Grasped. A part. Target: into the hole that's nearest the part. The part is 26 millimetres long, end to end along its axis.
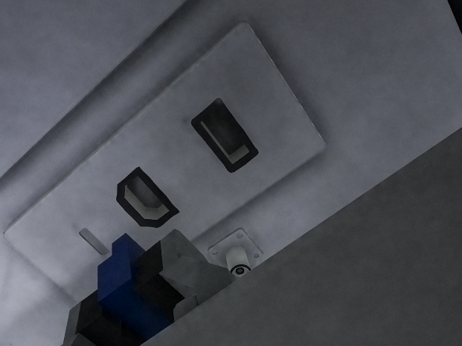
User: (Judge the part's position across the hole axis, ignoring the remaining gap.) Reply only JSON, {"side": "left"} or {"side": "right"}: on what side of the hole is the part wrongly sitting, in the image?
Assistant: {"side": "left"}
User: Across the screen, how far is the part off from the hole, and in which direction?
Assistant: 1.1 mm to the left
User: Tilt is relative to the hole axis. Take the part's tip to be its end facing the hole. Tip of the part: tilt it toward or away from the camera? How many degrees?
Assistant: Away, 3°
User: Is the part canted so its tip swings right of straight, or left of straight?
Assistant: Left
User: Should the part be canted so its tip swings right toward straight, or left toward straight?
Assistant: Right
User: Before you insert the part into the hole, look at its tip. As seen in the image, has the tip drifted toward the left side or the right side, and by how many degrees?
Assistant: The left side, 9 degrees
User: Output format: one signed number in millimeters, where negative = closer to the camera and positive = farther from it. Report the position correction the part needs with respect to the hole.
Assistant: -6.1
